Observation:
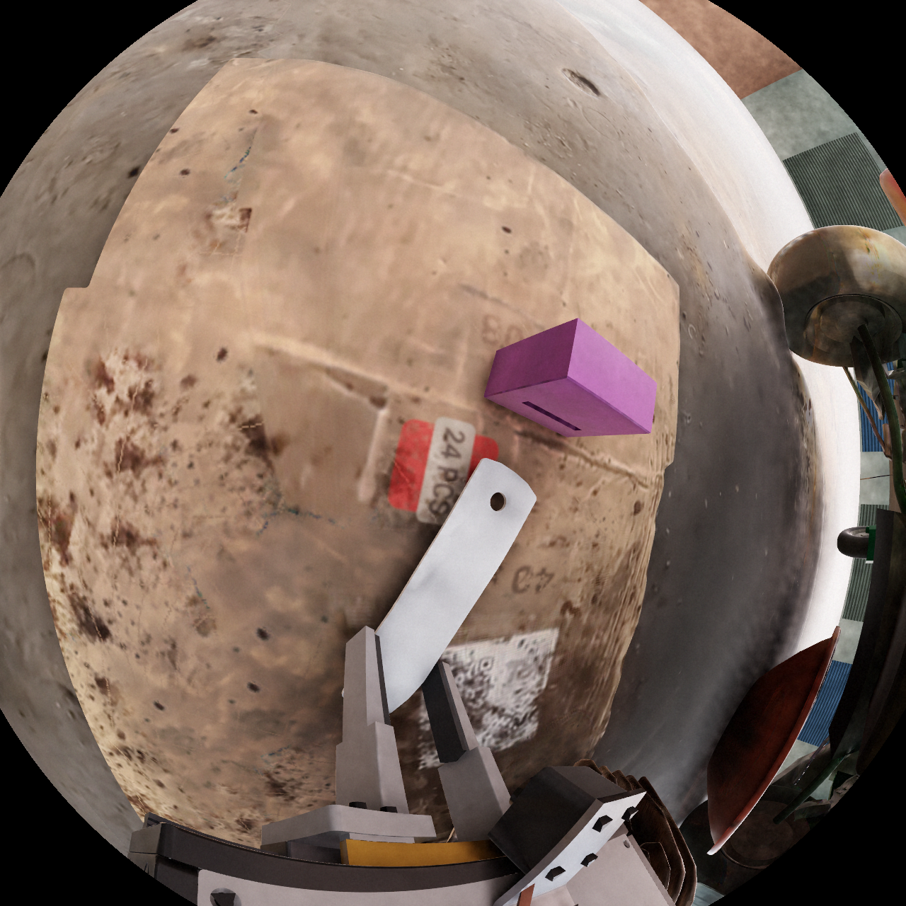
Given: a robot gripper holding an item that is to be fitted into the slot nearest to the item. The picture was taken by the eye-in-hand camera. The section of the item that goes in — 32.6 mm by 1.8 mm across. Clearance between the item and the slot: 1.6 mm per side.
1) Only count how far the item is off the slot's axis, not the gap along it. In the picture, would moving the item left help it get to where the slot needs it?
No
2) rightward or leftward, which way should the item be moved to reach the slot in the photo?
rightward
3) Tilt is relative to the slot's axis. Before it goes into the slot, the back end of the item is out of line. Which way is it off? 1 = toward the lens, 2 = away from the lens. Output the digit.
1
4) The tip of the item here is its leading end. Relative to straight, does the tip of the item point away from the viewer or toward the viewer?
away
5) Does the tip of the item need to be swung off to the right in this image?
No.
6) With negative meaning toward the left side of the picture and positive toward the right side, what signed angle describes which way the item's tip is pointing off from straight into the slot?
+14°
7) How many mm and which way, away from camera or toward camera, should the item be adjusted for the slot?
4 mm away from the camera.
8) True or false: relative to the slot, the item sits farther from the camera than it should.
False
